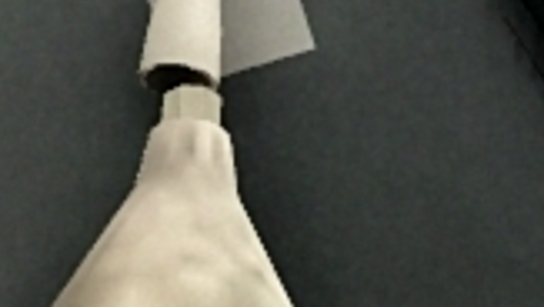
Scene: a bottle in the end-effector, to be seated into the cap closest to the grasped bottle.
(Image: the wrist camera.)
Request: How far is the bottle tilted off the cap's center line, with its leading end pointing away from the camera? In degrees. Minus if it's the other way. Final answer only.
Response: +8
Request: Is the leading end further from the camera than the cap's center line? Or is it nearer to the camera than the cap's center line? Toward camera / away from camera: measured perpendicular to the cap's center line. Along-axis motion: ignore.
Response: further
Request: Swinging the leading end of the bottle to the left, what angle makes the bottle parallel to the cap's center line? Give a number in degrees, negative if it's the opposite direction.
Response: -2
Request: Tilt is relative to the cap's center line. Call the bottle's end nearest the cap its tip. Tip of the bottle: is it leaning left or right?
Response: Left.
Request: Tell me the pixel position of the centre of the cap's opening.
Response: (178, 82)
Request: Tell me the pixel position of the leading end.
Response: (192, 101)
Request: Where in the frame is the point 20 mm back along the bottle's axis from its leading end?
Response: (186, 191)
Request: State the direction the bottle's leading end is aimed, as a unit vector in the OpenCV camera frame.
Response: [0.05, -0.89, 0.45]
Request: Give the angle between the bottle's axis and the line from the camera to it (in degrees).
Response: 56
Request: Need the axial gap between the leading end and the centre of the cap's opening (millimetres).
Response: 3
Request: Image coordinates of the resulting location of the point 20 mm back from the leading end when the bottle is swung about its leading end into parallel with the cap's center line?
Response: (181, 197)
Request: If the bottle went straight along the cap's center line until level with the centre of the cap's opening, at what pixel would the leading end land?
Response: (193, 90)
